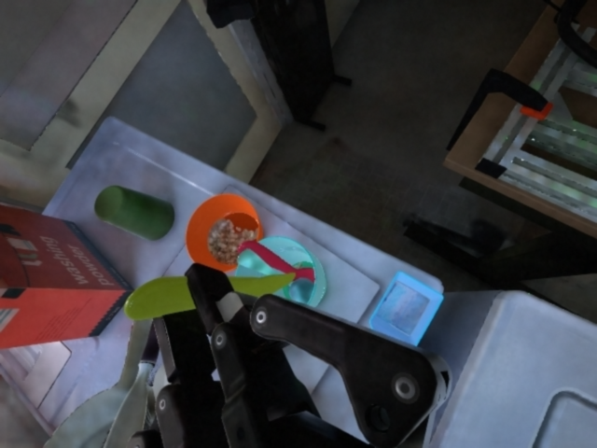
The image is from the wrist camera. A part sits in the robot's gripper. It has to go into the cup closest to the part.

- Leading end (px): (292, 279)
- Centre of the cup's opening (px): (274, 278)
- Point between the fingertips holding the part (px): (188, 290)

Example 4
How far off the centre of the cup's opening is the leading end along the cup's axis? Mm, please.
Can't tell exactly at this size: roughly 0 to 16 mm. A closer look would help.
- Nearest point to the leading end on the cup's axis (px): (272, 277)
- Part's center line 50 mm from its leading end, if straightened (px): (276, 275)

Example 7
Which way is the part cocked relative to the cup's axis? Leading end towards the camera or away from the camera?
Towards

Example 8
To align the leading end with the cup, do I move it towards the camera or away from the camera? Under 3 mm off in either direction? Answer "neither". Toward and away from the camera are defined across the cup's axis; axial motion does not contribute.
Away

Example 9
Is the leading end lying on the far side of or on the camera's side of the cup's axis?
Camera's side

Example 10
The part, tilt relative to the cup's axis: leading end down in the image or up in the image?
Up

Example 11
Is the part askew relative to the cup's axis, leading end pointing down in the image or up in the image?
Up
